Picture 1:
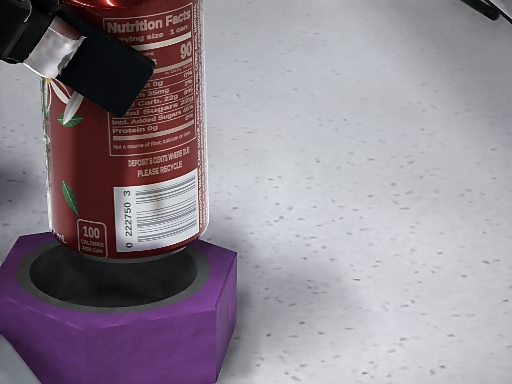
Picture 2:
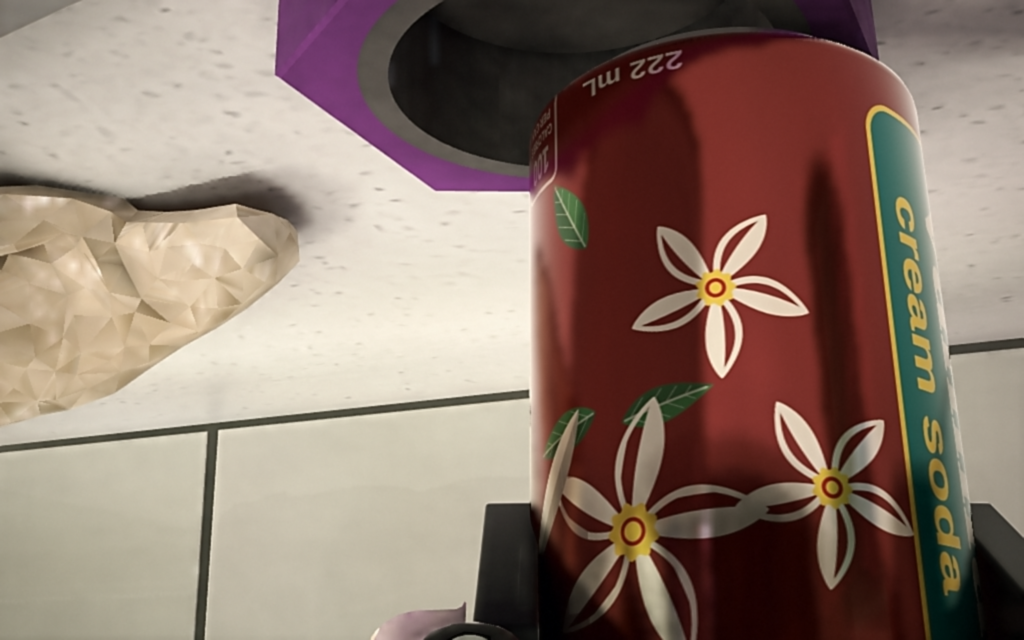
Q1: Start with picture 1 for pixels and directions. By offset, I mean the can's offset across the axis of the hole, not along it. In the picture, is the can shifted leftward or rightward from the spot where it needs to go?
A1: It's shifted rightward.
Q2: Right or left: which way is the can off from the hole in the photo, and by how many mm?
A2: Right, 5.9 mm
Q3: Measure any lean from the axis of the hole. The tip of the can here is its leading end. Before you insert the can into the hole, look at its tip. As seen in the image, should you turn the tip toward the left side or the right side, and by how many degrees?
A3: The left side, 2 degrees
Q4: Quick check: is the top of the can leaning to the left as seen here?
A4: Yes.
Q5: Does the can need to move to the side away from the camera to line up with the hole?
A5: No
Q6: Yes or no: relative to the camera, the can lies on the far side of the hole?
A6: Yes
